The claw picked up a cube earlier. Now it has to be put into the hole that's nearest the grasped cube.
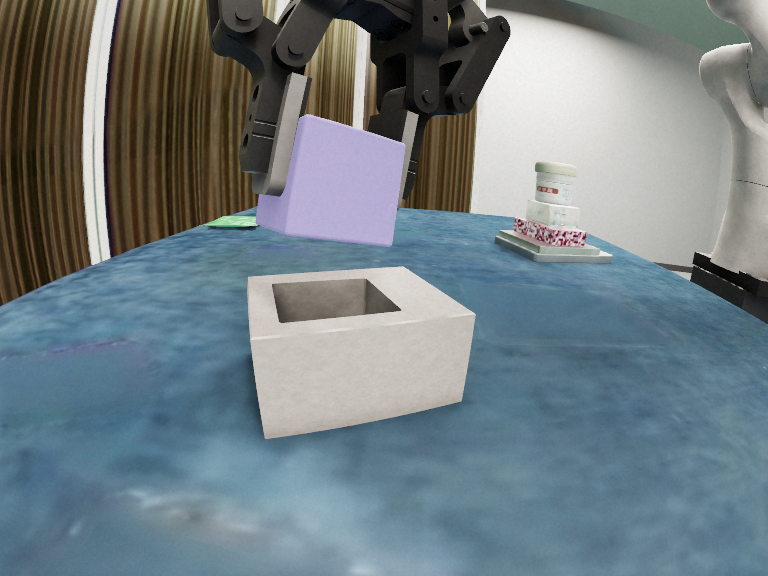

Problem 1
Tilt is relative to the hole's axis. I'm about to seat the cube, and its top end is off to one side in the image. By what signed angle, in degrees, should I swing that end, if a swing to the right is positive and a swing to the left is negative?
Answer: -9°

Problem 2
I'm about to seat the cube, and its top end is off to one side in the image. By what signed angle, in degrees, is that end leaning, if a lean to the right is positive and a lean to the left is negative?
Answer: 9°

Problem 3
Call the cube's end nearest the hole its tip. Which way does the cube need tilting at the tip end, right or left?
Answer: Right

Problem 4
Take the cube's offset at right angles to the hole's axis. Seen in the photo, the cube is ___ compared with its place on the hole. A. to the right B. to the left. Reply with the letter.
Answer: B

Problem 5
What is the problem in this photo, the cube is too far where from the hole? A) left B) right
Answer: A

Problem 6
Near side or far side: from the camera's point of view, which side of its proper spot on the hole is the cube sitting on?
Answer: Near side

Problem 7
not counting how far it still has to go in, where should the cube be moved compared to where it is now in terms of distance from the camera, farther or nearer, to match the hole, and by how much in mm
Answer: farther, 8.2 mm

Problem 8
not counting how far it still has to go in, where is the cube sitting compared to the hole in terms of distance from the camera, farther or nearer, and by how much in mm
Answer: nearer, 8.2 mm

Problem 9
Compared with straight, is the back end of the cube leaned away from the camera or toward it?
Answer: Away from the camera

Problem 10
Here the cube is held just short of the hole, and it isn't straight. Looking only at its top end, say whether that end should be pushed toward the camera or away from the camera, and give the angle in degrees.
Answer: Toward the camera, 7°

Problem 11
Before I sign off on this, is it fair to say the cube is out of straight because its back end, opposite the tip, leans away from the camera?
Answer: Yes
